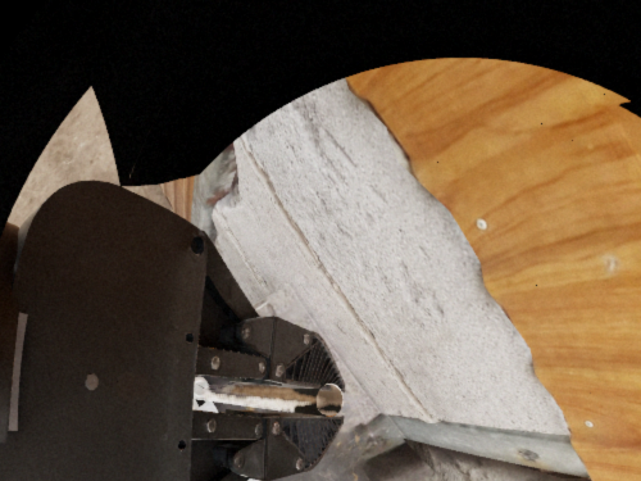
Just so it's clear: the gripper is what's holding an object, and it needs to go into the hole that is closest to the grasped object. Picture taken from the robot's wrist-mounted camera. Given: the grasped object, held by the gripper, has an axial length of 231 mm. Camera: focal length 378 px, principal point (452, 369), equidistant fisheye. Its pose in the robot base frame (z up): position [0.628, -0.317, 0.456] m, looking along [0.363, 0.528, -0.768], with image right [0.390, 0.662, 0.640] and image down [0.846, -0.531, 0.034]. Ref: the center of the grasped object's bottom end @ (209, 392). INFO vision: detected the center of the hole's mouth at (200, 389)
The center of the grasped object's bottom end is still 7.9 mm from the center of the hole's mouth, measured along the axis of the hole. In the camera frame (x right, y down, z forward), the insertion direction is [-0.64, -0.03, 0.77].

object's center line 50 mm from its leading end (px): (222, 393)
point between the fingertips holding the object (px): (323, 403)
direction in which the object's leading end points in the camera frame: [-0.78, 0.04, 0.63]
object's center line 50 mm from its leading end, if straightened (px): (212, 398)
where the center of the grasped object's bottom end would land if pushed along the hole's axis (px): (208, 391)
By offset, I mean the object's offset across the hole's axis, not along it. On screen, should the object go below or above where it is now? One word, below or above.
above
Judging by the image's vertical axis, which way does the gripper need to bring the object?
Up
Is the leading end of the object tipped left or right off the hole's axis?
left
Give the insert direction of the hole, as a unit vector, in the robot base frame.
[0.00, 0.00, -1.00]
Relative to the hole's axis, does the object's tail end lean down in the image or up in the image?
up
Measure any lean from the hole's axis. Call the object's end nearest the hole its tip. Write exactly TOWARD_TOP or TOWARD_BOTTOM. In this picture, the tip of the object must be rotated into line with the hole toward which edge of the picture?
TOWARD_TOP
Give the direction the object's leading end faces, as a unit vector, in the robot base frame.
[-0.04, -0.20, -0.98]
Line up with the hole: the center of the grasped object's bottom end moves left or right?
left
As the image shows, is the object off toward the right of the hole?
Yes
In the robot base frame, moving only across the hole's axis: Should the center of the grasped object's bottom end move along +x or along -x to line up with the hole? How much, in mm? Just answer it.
-x, 6.4 mm
